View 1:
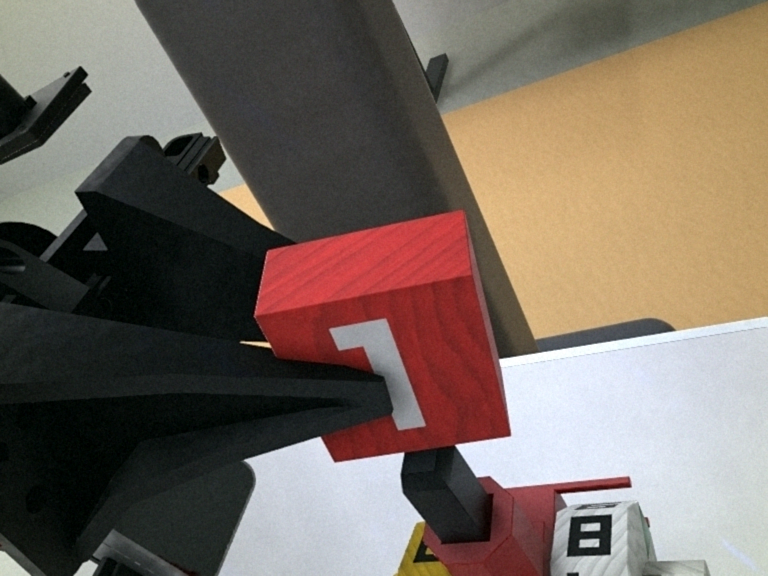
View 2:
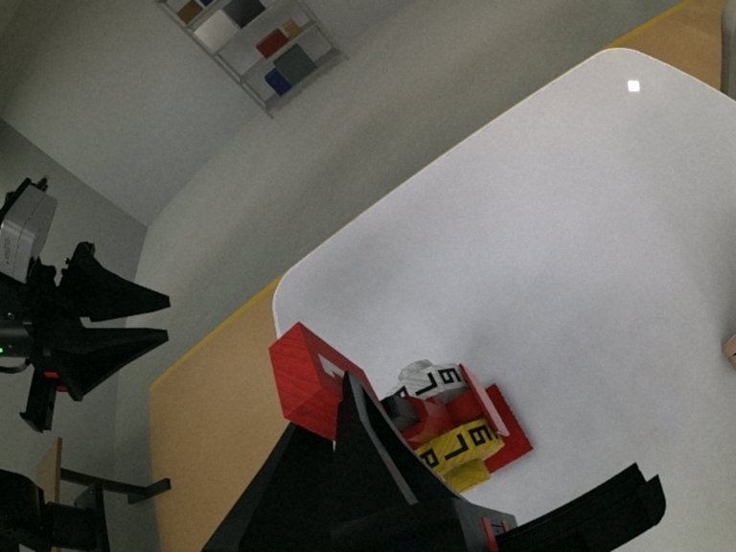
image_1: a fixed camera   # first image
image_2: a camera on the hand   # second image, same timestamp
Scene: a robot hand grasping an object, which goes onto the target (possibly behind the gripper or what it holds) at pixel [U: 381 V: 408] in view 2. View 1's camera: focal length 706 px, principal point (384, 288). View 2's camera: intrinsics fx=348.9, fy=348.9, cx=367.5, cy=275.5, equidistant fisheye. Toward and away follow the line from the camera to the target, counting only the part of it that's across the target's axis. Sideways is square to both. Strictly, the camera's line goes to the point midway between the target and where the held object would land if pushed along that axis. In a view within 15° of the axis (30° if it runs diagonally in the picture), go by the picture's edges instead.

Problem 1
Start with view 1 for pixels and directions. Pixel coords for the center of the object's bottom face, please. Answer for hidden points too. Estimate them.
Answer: (419, 415)
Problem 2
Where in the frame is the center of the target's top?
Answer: (420, 456)
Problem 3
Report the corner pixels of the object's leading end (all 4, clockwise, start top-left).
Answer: (338, 397), (501, 370), (511, 437), (334, 463)
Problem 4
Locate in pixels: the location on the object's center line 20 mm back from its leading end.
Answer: (398, 359)
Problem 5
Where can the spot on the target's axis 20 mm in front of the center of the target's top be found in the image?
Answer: (381, 404)
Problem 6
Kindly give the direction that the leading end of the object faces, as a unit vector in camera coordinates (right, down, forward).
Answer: [0.26, 0.72, 0.65]
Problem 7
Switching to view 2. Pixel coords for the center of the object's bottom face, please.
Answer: (362, 409)
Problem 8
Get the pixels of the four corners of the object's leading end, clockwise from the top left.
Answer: (335, 392), (363, 369), (395, 429), (362, 453)
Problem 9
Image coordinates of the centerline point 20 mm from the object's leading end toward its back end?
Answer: (336, 393)
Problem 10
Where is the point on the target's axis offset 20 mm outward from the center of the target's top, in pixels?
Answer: (359, 401)
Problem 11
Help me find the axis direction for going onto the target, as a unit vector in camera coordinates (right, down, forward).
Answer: [0.52, 0.46, 0.72]
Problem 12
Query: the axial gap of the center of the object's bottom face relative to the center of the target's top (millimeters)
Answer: 6.5 mm
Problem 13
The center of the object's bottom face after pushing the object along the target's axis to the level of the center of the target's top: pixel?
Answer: (369, 411)
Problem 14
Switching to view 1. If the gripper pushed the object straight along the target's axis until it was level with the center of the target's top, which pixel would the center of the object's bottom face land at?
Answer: (431, 432)
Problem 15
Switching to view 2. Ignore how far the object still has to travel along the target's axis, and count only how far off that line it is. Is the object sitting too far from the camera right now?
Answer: Yes
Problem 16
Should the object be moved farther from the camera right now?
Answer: No
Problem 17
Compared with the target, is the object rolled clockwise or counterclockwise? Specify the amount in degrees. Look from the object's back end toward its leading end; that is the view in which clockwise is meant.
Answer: Counterclockwise, 15°
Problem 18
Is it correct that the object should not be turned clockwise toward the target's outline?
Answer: No
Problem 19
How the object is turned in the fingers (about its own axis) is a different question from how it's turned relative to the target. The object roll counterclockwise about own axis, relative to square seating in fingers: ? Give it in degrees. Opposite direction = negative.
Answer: 13
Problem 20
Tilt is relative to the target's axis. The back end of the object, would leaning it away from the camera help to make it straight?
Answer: No
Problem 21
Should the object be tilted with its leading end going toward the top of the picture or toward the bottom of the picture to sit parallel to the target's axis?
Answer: Up
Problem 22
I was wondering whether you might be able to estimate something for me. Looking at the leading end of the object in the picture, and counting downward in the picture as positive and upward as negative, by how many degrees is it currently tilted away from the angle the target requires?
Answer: +9°
